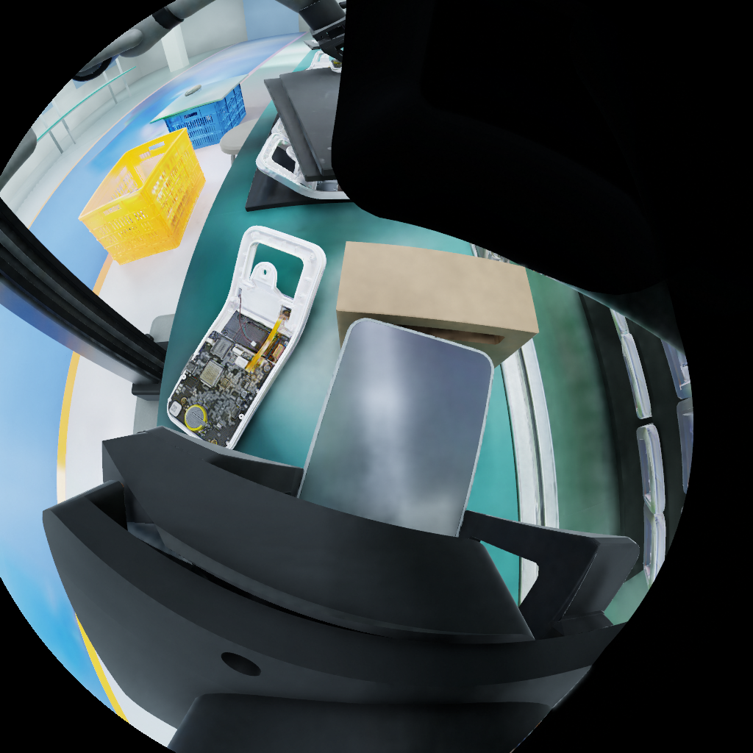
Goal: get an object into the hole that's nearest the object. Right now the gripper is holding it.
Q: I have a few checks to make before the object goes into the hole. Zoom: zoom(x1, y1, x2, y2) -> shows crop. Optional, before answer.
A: zoom(270, 290, 580, 600)
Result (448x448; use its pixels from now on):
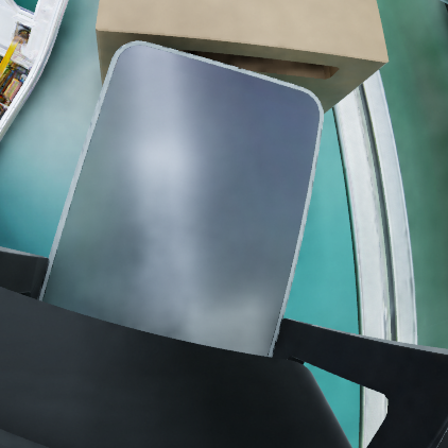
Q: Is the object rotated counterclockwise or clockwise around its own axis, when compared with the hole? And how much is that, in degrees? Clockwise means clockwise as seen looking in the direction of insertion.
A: 0°
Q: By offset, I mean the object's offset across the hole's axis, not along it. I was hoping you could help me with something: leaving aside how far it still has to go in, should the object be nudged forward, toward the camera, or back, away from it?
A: back
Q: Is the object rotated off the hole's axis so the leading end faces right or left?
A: right
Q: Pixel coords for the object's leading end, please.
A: [224, 68]
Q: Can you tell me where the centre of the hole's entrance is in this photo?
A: [244, 63]
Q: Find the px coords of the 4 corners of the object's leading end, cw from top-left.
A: [132, 36], [317, 90], [307, 99], [132, 49]
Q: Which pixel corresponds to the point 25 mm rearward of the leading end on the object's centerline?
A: [207, 138]
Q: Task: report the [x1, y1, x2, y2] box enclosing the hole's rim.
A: [142, 46, 341, 79]
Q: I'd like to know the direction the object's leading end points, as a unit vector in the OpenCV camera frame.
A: [0.26, -0.92, 0.28]
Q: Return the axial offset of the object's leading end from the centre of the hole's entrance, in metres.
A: 0.008
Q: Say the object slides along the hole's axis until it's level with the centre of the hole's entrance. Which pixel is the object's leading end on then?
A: [224, 46]
